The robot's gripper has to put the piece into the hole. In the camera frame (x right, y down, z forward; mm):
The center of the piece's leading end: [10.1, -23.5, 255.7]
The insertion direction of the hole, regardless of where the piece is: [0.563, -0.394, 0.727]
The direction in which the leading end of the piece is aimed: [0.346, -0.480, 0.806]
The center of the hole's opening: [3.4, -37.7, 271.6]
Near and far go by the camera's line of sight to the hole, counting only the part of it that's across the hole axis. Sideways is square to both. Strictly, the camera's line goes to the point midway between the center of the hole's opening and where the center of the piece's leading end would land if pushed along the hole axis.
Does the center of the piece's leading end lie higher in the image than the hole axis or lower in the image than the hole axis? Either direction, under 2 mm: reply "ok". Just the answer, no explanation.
Lower
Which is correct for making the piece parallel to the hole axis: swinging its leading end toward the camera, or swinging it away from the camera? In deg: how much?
Toward, 10°
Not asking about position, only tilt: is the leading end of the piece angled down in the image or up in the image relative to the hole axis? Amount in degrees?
Up, 10°
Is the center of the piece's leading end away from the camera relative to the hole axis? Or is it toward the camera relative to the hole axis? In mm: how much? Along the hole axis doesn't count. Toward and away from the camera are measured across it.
Toward, 11 mm
